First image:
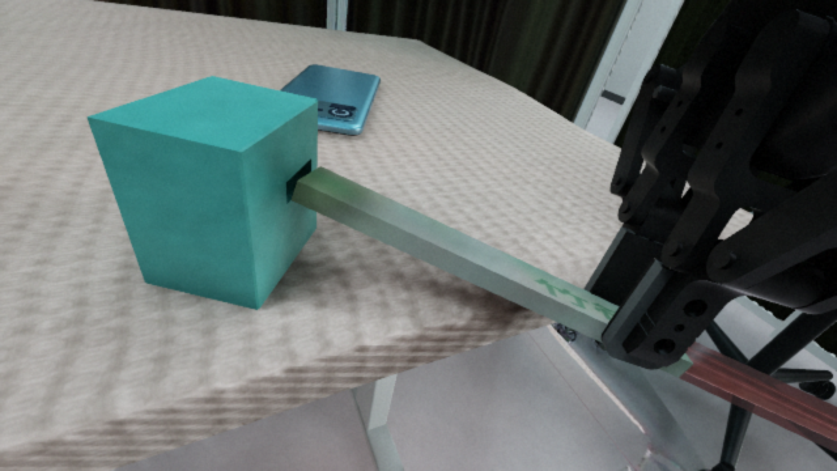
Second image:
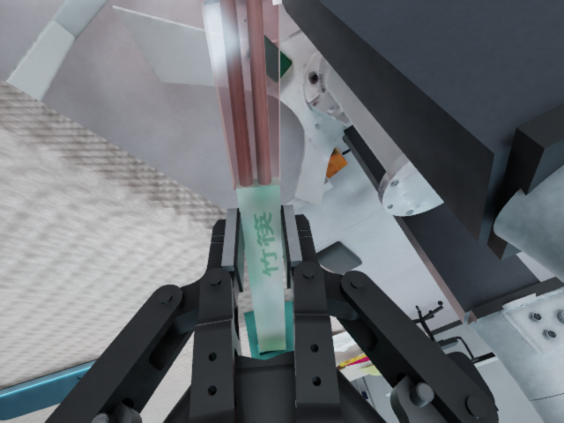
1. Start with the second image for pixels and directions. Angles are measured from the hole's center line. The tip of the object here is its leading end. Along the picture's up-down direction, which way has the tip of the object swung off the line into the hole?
Downward

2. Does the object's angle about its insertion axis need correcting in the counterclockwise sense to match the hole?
Yes.

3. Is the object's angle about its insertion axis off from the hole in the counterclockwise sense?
No.
